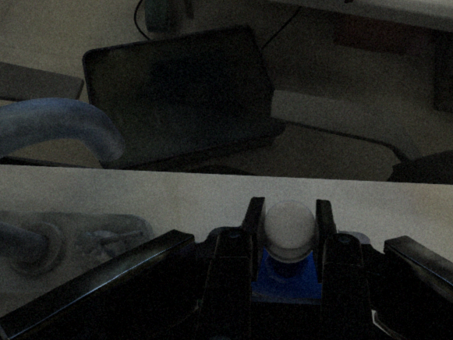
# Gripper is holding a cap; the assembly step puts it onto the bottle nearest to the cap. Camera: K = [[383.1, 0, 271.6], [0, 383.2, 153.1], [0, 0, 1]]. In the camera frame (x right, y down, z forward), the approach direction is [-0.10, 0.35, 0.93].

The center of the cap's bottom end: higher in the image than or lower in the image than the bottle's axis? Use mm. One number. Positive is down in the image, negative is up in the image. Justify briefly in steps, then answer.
Leading end at (289, 235), bottle at (287, 260)
Gap along the axis ≈ 12.1 mm
Pushed straight on, it lands at (285, 239)
Its miss has a component of 21.1 px up in the image
Scale that way ≈ 2.08 px/mm
Offset = 21.1 / 2.08 = 10.1 mm
So: -10.1
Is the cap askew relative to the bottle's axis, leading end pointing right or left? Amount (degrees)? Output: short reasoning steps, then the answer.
Leading end at (289, 235)
20 mm back along its center line: (289, 225)
If it were straight, that would be at (295, 228)
The difference has a component of 6.1 px left
At about 2.36 px/mm, that's 6.1 / 2.36 = 2.6 mm
Its rear end leans asin(2.6 / 20) = 7° that way, so its leading end points right
So: Right, 7°
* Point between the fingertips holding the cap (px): (289, 219)
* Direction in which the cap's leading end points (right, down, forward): [0.03, 0.40, 0.91]
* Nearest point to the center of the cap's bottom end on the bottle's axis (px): (291, 257)
